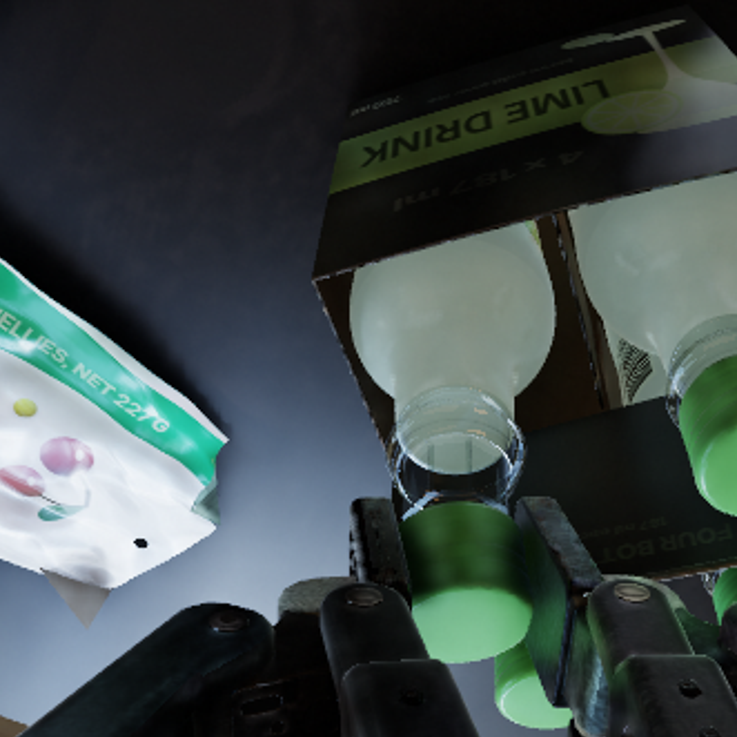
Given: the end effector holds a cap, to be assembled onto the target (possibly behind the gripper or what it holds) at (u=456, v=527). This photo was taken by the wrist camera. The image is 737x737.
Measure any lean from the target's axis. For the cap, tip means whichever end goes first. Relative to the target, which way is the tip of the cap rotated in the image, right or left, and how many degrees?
Left, 5 degrees
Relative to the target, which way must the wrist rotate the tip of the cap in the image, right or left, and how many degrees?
Right, 5 degrees
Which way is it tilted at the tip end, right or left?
left
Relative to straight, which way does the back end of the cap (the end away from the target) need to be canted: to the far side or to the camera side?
Camera side
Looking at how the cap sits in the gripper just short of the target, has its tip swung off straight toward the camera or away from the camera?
Its tip has swung 5° toward the camera.
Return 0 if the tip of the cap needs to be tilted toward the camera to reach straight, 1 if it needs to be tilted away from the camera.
1
